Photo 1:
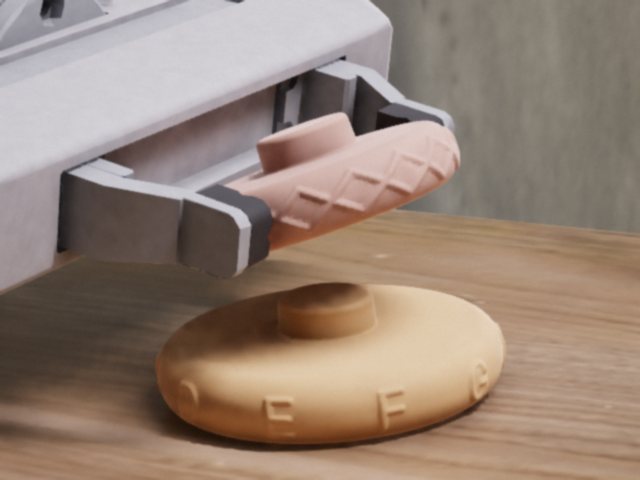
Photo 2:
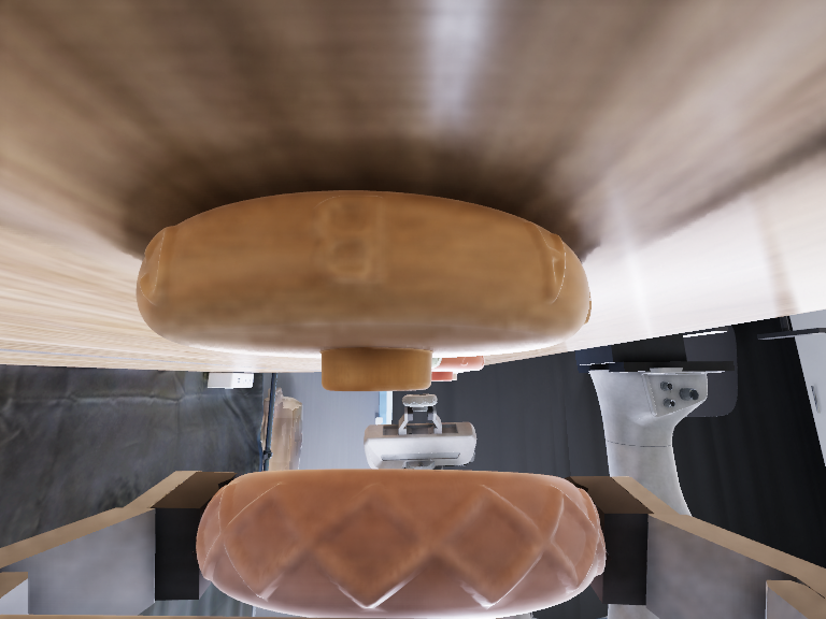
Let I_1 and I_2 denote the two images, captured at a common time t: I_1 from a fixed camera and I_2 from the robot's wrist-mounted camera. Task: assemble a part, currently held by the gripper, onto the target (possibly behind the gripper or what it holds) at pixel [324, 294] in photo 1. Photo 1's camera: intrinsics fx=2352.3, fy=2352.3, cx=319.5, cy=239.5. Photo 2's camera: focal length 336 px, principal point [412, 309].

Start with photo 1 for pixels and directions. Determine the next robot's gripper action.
Tilt the part's rear end 15 degrees to the right and 9 degrees nearer to the camera, pivoting on its leading end. Move the part 3 mm to the left and 5 mm nearer to the camera. Then guide it straight on.
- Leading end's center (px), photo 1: [332, 219]
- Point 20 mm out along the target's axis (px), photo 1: [319, 223]
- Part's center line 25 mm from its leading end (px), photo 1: [301, 131]
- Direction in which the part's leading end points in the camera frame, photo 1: [0.33, 0.94, 0.11]
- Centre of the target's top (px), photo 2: [377, 389]
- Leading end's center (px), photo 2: [404, 477]
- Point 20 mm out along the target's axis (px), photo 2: [376, 480]
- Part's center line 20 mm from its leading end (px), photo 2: [402, 590]
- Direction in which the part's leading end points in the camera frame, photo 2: [0.01, -0.88, 0.48]
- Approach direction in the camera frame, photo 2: [-0.01, -0.98, 0.20]
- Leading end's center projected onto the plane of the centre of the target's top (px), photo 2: [404, 389]
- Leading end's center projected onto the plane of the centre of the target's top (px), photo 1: [337, 288]
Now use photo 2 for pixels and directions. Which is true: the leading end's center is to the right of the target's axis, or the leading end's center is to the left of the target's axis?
Right
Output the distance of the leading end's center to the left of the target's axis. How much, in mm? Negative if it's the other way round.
-6
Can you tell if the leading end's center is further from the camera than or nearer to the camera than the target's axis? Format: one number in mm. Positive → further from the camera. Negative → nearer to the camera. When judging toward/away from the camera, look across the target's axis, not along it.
-1
